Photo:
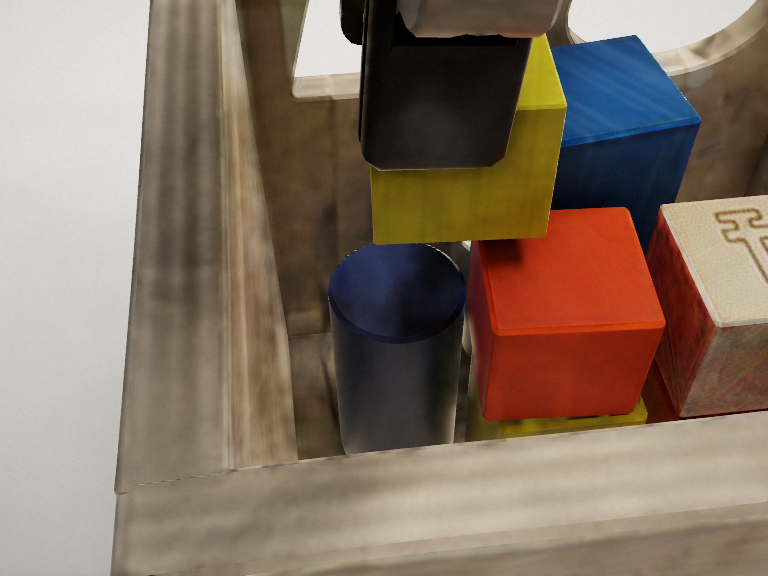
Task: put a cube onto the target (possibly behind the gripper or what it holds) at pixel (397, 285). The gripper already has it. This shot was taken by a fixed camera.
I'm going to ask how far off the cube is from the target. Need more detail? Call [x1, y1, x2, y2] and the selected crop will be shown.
[160, 40, 600, 480]
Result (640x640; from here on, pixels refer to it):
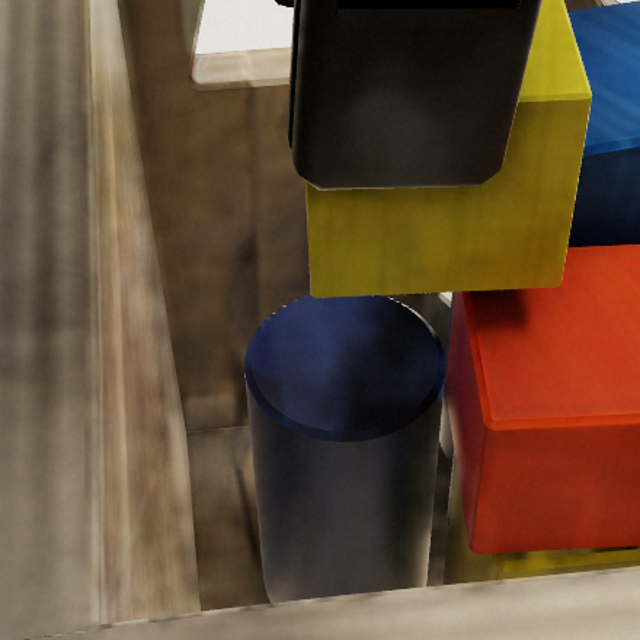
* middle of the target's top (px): (345, 357)
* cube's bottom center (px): (425, 212)
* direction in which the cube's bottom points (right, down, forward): [0.03, 0.68, 0.74]
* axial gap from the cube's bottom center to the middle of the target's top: 31.3 mm
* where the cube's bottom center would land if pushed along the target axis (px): (414, 376)
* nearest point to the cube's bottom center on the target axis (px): (345, 193)
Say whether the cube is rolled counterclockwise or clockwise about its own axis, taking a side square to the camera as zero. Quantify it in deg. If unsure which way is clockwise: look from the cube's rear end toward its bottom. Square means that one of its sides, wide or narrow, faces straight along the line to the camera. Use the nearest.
counterclockwise, 7°
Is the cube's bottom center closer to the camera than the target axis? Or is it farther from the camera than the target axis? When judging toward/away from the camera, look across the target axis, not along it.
closer
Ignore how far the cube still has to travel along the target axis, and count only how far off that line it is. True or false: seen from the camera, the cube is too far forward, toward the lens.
True
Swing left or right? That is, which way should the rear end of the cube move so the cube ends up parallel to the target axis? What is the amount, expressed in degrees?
right, 1°
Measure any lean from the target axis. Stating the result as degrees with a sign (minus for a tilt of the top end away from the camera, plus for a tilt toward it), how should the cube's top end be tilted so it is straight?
+2°
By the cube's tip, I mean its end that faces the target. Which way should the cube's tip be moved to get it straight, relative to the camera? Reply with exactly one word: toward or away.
away
